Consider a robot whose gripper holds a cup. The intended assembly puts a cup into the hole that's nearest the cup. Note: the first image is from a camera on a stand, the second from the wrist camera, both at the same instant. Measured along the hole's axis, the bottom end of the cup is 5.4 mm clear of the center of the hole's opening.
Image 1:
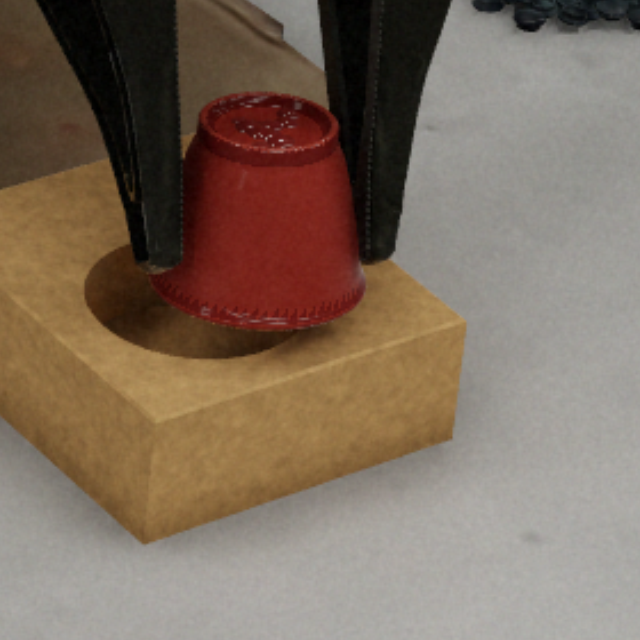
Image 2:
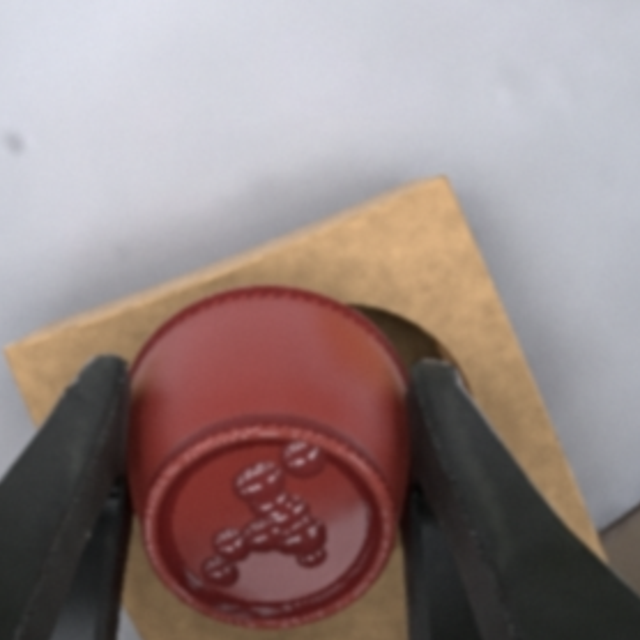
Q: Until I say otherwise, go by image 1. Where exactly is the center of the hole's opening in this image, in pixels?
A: (196, 296)
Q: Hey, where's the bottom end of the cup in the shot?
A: (257, 282)
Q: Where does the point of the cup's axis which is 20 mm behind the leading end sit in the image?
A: (264, 180)
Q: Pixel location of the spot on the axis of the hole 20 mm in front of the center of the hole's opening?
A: (205, 201)
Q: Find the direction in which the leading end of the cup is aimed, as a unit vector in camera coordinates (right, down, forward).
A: [-0.09, 0.89, 0.46]
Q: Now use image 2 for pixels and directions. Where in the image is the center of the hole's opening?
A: (336, 439)
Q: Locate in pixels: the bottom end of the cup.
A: (267, 421)
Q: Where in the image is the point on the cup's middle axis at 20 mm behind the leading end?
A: (268, 485)
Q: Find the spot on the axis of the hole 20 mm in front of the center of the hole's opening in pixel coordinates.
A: (351, 486)
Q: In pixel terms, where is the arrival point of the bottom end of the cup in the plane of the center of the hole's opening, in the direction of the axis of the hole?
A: (267, 411)
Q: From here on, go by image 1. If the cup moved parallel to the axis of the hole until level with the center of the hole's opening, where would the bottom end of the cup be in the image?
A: (254, 307)
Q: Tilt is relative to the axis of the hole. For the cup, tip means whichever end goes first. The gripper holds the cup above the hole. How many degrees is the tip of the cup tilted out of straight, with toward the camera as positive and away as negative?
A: +6°
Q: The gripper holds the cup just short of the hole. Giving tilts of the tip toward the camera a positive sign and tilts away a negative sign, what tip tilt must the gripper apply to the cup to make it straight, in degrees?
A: -6°
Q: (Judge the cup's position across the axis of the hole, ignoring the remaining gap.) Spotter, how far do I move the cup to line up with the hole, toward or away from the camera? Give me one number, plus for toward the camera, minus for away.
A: -2 mm
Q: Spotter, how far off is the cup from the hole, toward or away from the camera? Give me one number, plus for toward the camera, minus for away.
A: +2 mm
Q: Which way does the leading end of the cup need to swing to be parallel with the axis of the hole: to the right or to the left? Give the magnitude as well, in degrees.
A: Left, 1°
